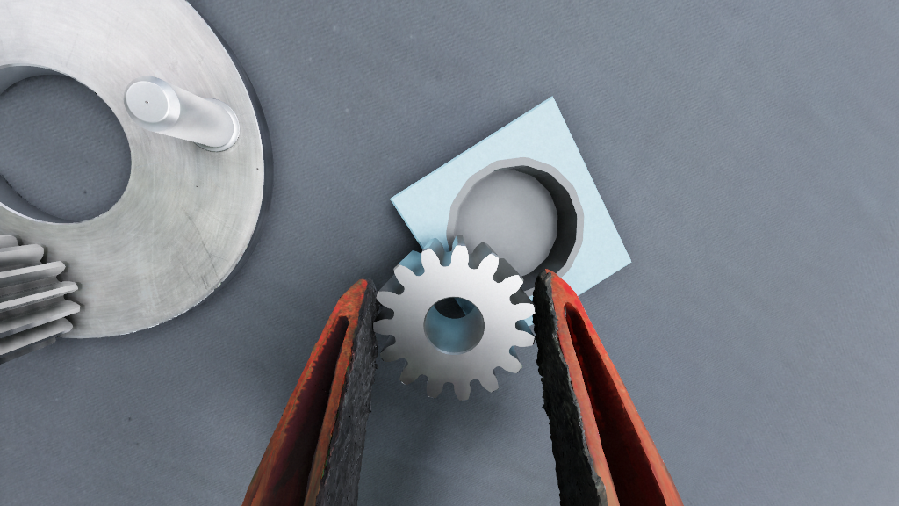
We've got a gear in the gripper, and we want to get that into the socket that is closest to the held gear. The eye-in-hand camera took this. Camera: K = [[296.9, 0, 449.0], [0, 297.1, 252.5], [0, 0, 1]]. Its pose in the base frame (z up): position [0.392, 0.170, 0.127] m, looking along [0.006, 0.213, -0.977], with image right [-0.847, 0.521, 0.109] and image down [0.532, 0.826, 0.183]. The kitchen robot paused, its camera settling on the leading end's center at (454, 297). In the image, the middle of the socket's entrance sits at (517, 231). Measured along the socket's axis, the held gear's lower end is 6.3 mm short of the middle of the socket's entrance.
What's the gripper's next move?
Tilt the gear's back end 7° to the right and 2° toward the bottom of the picture, pivoting on its leading end. Shift the gear 23.2 mm to the right and 21.5 mm toward the top of the picture. Then slide it straight in.
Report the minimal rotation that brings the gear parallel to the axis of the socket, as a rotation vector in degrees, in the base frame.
[-6, -5, 0]
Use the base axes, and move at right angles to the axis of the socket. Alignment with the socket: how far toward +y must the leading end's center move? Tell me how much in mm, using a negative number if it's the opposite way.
-6.1
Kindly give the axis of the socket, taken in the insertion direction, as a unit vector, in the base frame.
[0.00, 0.00, -1.00]
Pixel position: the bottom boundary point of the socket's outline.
(514, 292)
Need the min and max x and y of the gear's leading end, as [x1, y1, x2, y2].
[392, 234, 516, 354]
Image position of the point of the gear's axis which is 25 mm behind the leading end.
(453, 325)
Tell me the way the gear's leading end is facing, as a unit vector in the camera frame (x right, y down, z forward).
[0.02, -0.15, 0.99]
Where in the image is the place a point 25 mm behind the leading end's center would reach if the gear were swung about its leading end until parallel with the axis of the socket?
(466, 329)
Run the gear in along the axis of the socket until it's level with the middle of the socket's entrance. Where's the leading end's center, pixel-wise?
(452, 291)
